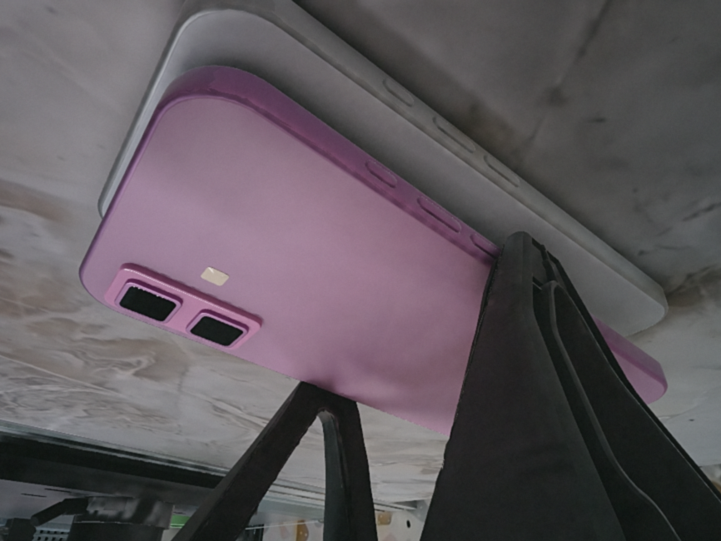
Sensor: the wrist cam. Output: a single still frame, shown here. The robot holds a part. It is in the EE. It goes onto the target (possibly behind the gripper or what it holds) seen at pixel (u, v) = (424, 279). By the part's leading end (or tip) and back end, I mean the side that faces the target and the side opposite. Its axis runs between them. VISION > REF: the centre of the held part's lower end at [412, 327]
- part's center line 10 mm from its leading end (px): [412, 359]
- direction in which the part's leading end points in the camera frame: [0.03, -0.82, 0.57]
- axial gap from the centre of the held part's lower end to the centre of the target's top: 11.1 mm
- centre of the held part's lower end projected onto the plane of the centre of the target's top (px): [412, 292]
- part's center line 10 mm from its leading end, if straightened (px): [413, 361]
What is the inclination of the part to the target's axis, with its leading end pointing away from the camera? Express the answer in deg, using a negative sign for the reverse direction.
6
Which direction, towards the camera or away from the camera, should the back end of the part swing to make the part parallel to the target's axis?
away
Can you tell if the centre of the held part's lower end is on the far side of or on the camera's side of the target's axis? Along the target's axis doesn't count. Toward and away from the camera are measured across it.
far side
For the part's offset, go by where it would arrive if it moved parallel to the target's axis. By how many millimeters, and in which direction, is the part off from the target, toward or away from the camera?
6.2 mm away from the camera
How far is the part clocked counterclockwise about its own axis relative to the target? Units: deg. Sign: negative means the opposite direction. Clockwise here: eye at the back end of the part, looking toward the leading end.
0
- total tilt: 6°
